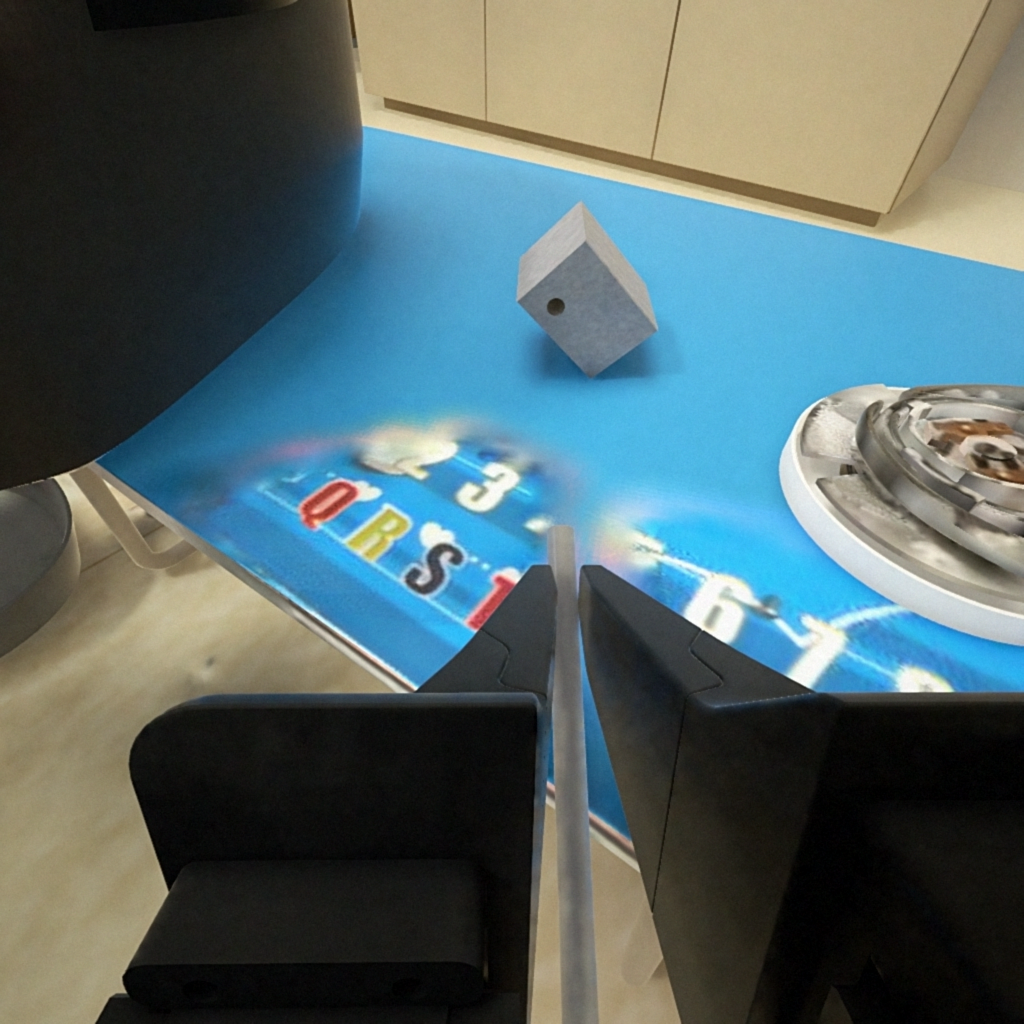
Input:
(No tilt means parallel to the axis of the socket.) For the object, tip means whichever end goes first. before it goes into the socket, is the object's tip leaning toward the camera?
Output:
yes

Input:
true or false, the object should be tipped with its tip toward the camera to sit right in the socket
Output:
false

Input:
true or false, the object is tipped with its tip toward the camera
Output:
true

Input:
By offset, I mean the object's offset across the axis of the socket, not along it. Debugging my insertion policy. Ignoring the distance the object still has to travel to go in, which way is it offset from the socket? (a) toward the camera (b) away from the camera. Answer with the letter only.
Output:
a

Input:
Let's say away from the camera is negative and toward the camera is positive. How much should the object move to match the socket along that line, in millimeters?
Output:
-8.3 mm

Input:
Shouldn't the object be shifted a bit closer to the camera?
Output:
No
